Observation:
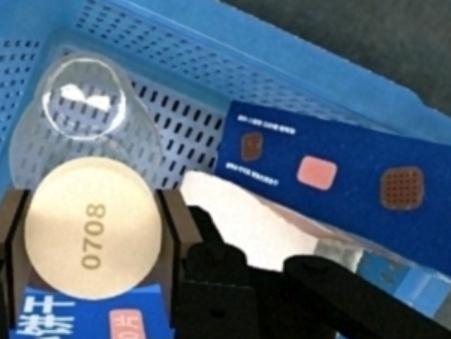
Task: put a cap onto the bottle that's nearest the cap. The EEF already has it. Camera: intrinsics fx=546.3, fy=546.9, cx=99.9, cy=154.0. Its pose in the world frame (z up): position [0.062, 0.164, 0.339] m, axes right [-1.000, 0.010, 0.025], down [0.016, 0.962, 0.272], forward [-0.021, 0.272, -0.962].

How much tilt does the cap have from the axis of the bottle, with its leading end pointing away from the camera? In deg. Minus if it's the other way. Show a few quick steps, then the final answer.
Leading end at (93, 216)
10 mm back along its center line: (93, 228)
If it were straight, that would be at (93, 231)
The difference has a component of 2.5 px closer to the camera
At about 3.45 px/mm, that's 2.5 / 3.45 = 0.7 mm
Its back end leans asin(0.7 / 10) = 4° that way, so its leading end points farther from the camera
=> 4
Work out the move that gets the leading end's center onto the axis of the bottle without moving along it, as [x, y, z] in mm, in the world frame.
[1.8, -0.4, 0.0]
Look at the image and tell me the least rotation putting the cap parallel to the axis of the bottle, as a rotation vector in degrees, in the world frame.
[-4, -1, 0]
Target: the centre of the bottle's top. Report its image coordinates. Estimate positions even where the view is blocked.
(86, 190)
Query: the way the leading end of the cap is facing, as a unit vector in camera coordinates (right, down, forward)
[-0.02, -0.20, 0.98]
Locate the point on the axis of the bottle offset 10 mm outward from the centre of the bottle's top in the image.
(86, 201)
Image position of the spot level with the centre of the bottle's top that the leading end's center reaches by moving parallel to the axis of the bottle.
(92, 191)
